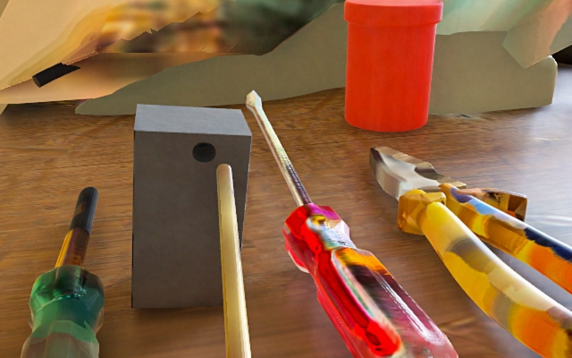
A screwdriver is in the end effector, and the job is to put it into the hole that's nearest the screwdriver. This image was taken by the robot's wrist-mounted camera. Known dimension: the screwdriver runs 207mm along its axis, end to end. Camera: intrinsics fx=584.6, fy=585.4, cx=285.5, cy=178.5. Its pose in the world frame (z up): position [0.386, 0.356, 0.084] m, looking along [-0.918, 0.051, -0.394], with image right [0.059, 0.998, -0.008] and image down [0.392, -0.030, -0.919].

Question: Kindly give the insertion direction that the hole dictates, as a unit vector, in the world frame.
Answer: [-0.99, -0.14, 0.00]
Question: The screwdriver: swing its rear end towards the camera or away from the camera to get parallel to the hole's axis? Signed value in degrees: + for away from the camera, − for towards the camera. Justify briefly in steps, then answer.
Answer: If it were straight, the screwdriver would be seen about 23° from end-on
It's seen about 26° from end-on
Its rear end leans 26 - 23 = 3° away from the camera, so its leading end points towards the camera
=> -3
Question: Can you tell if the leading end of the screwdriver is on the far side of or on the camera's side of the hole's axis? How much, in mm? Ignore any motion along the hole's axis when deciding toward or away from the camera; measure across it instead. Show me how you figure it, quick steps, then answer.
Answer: Leading end at (224, 169), hole at (204, 152)
Gap along the axis ≈ 22.8 mm
Pushed straight in, it lands at (217, 144)
Its miss has a component of 5.0 px towards the camera
Scale that way ≈ 2.82 px/mm
Offset = 5.0 / 2.82 = 1.8 mm
=> Camera's side, 1.8 mm
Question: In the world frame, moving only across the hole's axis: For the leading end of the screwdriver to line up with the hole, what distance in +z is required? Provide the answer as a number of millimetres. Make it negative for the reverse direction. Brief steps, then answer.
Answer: Move right ≈ -4.8 mm, along [-0.14, 0.98, 0.15]
Move away from the camera ≈ 1.8 mm, along [-0.02, 0.15, -0.99]
z: -4.8 × 0.15 + 1.8 × -0.99 = -2.5 mm
=> -2.5
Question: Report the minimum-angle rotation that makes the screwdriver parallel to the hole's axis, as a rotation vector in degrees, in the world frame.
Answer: [1, -4, 7]
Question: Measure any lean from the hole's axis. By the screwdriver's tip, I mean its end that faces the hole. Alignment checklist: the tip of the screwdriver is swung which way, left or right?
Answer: right
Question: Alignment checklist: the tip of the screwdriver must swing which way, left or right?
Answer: left
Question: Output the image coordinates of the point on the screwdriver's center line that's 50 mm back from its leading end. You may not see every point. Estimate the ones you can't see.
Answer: (220, 268)
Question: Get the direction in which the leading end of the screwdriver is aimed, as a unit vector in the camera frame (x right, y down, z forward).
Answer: [-0.08, -0.45, 0.89]
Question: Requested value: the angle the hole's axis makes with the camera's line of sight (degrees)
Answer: 20°
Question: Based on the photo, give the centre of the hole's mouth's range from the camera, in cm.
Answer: 19.7 cm
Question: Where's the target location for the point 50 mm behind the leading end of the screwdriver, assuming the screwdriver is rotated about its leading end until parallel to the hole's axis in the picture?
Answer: (246, 253)
